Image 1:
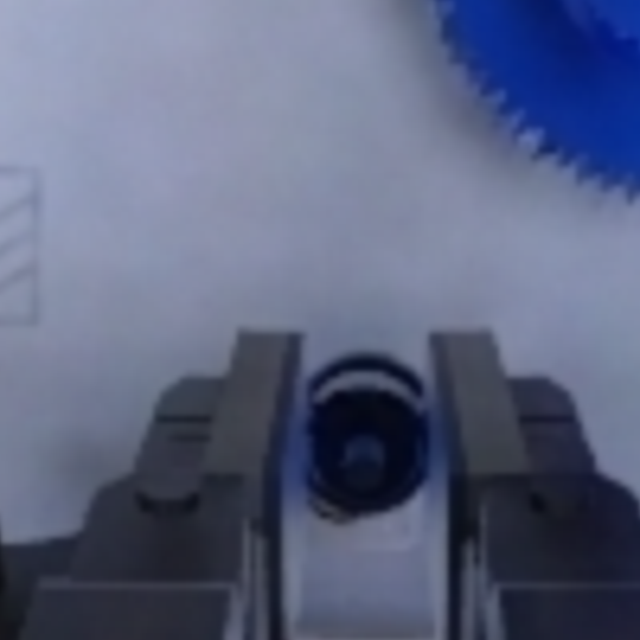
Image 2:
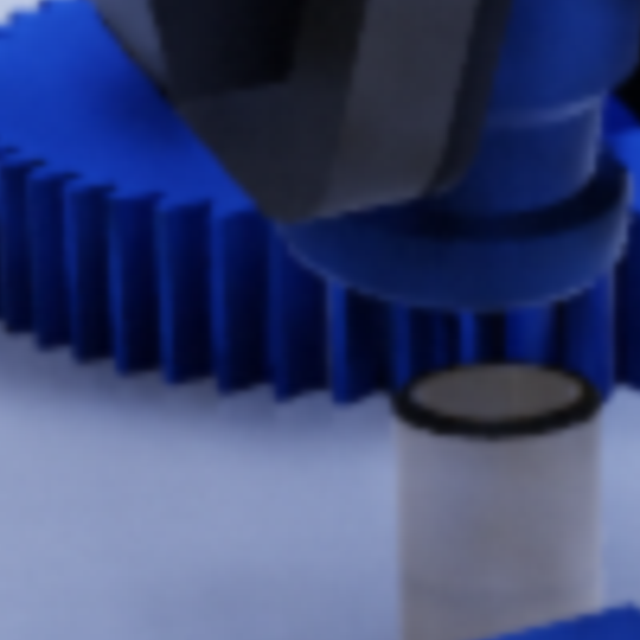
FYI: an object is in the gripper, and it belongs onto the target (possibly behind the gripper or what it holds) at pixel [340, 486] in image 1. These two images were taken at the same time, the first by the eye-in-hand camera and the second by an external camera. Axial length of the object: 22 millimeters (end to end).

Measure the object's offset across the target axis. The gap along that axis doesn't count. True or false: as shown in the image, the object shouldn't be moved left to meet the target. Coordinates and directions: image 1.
False
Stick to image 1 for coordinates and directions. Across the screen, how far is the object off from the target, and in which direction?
2.9 mm to the right
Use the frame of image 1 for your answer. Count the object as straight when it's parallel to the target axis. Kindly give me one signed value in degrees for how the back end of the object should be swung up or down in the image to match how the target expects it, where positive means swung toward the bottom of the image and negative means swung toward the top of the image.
-13°
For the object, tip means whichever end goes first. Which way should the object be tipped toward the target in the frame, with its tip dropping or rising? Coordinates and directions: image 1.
dropping
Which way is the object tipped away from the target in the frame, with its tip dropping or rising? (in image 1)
rising
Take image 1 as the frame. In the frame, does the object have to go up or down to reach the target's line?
It has to go down in the frame.
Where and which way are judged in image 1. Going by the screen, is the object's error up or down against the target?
The error is up on the screen.
